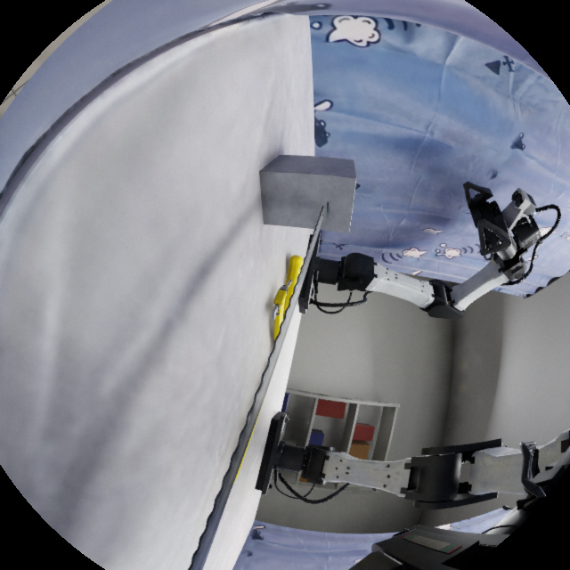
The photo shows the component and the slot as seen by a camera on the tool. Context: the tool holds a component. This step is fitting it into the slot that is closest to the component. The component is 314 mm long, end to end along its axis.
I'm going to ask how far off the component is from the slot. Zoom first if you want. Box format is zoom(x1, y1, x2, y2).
zoom(300, 170, 400, 270)
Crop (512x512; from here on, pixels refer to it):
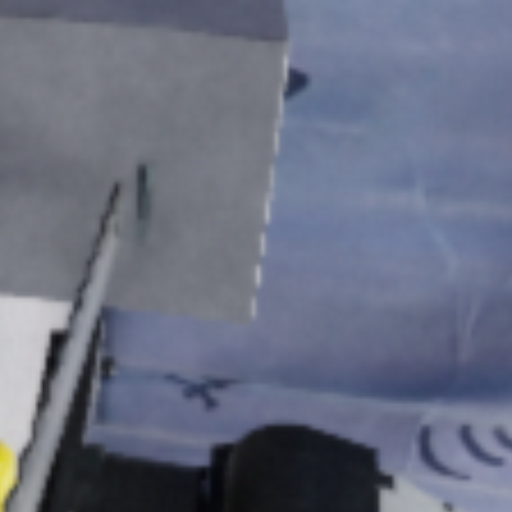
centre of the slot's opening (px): [142, 203]
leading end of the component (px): [121, 203]
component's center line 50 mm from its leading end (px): [60, 394]
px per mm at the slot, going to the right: 7.2
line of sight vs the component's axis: 25°
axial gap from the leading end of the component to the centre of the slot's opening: 2.1 mm
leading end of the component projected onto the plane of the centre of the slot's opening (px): [123, 197]
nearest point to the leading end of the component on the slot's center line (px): [141, 210]
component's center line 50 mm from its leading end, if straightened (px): [79, 402]
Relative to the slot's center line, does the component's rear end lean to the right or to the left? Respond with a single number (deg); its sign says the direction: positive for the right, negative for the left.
-2
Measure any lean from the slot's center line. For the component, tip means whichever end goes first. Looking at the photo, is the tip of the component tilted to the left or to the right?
To the right.
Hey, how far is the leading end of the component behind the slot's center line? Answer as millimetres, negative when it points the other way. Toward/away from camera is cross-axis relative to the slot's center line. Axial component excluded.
-0.4
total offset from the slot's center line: 2.8 mm
